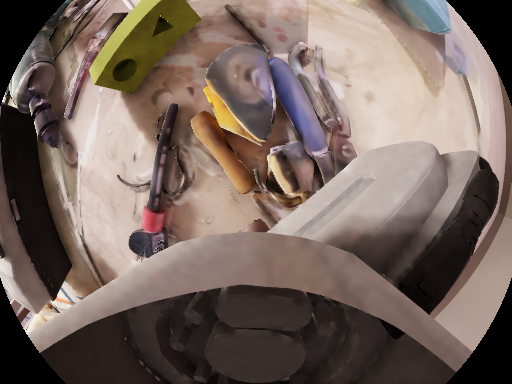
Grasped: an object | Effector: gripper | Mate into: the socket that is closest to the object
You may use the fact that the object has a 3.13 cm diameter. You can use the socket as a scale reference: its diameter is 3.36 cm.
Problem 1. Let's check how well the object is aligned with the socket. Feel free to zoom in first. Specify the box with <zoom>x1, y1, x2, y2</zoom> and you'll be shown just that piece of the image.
<zoom>60, 20, 320, 280</zoom>
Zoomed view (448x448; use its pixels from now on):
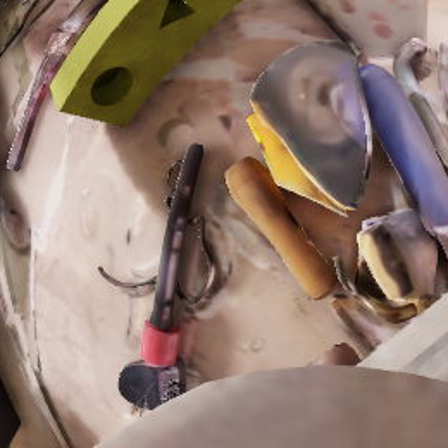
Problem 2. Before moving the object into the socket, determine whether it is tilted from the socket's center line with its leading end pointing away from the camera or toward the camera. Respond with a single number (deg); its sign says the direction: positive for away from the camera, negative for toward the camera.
16
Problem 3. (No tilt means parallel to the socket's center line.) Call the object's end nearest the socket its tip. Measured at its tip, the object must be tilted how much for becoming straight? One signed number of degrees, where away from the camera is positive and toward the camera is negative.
-16°
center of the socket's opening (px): (112, 86)
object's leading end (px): (320, 356)
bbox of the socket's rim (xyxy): [90, 66, 133, 106]
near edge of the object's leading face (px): (318, 353)
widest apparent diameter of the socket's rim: 48 px
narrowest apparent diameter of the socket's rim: 33 px
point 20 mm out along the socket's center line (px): (120, 100)
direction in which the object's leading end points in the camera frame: [-0.60, -0.76, 0.25]
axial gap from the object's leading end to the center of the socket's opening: 231.4 mm
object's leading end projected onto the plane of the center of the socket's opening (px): (120, 81)
